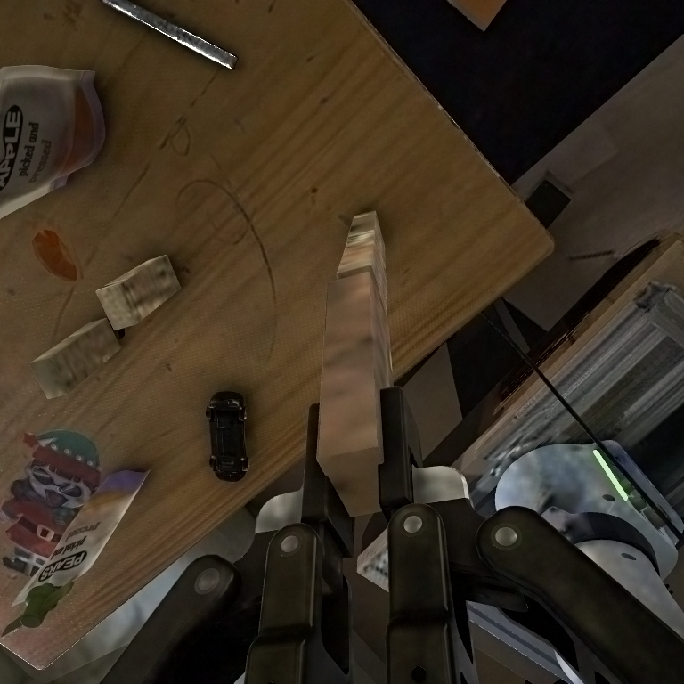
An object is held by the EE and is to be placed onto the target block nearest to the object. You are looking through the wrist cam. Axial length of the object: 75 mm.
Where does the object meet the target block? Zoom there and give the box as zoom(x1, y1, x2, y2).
zoom(120, 140, 520, 540)
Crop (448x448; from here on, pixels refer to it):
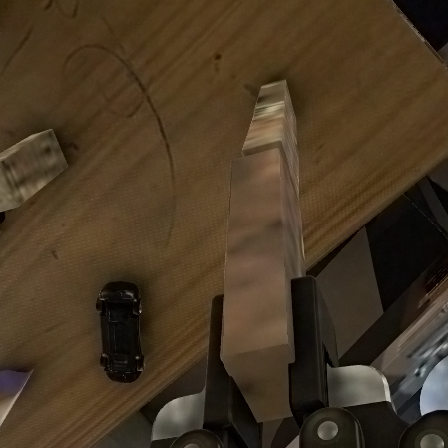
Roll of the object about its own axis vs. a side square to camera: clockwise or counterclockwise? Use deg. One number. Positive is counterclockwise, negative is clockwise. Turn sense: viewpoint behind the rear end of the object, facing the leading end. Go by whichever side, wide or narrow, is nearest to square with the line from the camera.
+16
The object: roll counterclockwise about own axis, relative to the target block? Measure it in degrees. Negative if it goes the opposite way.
+1
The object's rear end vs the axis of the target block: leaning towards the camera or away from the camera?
Away
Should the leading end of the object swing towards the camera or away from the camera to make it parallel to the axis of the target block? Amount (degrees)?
Away, 17°
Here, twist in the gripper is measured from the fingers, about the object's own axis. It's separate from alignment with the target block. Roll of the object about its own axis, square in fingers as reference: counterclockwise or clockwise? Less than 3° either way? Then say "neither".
neither
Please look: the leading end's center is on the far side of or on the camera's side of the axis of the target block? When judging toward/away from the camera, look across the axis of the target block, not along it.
Camera's side
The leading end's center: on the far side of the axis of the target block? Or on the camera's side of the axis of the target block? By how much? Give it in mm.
Camera's side, 8.4 mm
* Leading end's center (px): [267, 185]
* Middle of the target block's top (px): [270, 177]
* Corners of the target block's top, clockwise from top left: [240, 150], [281, 139], [299, 203], [260, 213]
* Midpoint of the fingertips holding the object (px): [274, 311]
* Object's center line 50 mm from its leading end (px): [270, 301]
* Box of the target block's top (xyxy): [240, 139, 299, 213]
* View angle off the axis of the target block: 18°
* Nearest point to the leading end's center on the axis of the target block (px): [266, 211]
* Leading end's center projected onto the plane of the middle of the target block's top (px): [271, 154]
